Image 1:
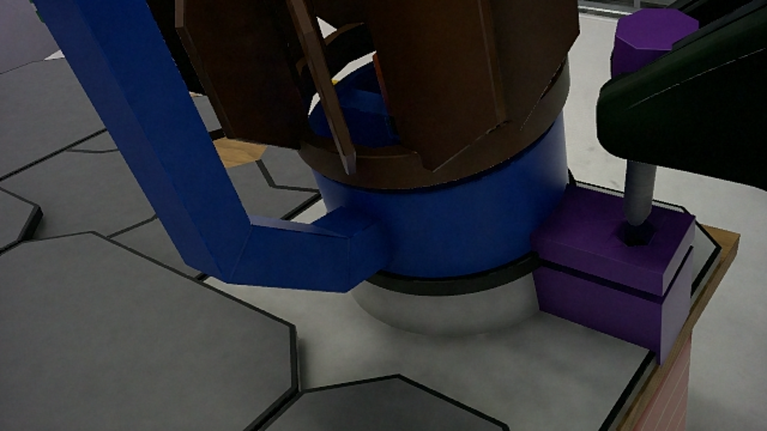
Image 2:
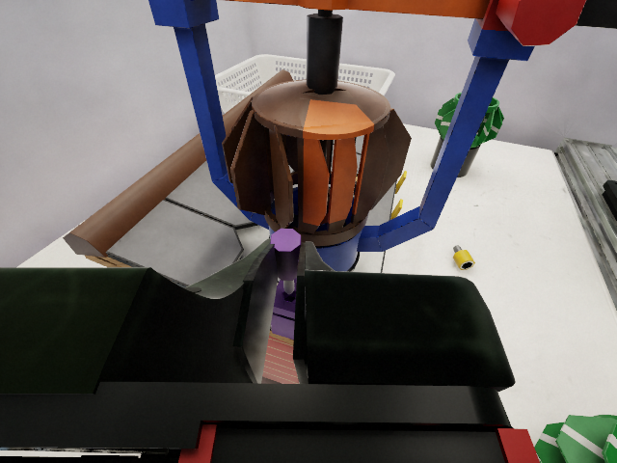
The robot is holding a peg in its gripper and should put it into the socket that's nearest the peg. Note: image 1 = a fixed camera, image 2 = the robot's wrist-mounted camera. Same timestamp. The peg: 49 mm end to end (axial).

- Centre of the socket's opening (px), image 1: (635, 231)
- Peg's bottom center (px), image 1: (635, 221)
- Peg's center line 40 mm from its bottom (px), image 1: (652, 70)
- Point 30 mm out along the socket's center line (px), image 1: (635, 125)
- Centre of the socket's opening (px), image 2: (289, 295)
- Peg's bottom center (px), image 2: (289, 292)
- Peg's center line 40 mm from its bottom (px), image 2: (286, 251)
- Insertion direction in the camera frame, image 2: [-0.02, 0.72, 0.70]
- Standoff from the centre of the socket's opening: 3.3 mm
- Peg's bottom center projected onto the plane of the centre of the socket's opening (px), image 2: (289, 295)
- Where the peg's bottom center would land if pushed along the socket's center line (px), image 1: (635, 232)

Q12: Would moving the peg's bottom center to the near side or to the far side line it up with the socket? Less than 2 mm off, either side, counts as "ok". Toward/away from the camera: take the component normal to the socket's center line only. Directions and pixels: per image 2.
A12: ok

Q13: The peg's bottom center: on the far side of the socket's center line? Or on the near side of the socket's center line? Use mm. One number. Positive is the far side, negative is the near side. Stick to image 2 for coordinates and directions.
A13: 0.0

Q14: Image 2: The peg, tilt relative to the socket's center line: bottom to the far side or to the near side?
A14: Far side

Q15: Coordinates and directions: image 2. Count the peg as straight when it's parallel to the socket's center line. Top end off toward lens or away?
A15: toward

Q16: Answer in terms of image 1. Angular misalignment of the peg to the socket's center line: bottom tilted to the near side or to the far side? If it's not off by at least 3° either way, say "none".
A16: none
